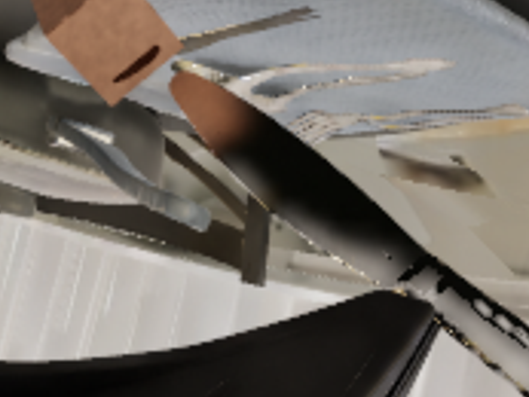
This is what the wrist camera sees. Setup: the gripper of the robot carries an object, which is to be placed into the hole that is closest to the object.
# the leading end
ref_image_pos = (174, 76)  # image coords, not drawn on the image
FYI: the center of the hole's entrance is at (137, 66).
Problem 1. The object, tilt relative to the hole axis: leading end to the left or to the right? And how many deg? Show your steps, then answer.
Leading end at (174, 76)
50 mm back along its center line: (253, 143)
If it were straight, that would be at (234, 160)
The difference has a component of 19.6 px to the right
At about 3.76 px/mm, that's 19.6 / 3.76 = 5.2 mm
Its back end leans asin(5.2 / 50) = 6° that way, so its leading end points to the left
Answer: 6 deg left
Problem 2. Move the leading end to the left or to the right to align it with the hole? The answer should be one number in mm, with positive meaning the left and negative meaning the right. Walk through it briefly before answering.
Leading end at (174, 76), hole at (137, 66)
Gap along the axis ≈ 7.9 mm
Pushed straight in, it lands at (166, 65)
Its miss has a component of 29.2 px to the right
Scale that way ≈ 3.06 px/mm
Offset = 29.2 / 3.06 = 9.5 mm
Answer: 9.5
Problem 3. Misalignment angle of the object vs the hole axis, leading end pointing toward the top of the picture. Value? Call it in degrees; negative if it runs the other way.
-4
